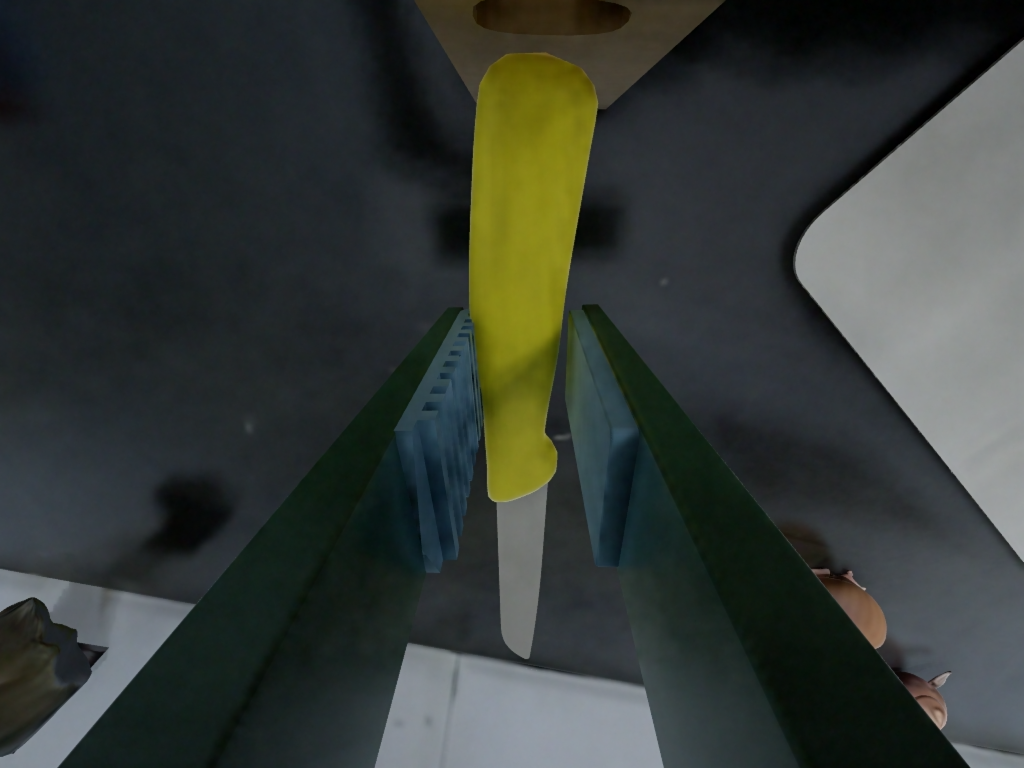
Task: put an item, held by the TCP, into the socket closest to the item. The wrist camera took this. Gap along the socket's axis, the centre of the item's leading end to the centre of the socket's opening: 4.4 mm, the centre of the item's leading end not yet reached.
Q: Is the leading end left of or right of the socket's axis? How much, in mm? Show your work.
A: Leading end at (535, 52), socket at (551, 18)
Gap along the axis ≈ 4.4 mm
Pushed straight in, it lands at (536, 12)
Its miss has a component of 14.4 px left
Scale that way ≈ 6.73 px/mm
Offset = 14.4 / 6.73 = 2.1 mm
Final answer: Left, 2.1 mm

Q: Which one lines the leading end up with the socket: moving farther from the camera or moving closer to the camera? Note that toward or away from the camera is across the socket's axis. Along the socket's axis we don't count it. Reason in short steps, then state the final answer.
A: Leading end at (535, 52), socket at (551, 18)
Gap along the axis ≈ 4.4 mm
Pushed straight in, it lands at (536, 12)
Its miss has a component of 5.4 px closer to the camera
Scale that way ≈ 2.72 px/mm
Offset = 5.4 / 2.72 = 2.0 mm
Final answer: Farther

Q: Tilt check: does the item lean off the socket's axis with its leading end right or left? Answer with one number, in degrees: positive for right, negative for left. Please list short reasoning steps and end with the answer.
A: Leading end at (535, 52)
50 mm back along its center line: (519, 352)
If it were straight, that would be at (523, 352)
The difference has a component of 3.8 px left
At about 4.55 px/mm, that's 3.8 / 4.55 = 0.8 mm
Its tail end leans asin(0.8 / 50) = 1° that way, so its leading end points right
Final answer: 1

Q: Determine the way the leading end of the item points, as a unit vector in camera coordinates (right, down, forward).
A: [0.04, -0.87, -0.49]
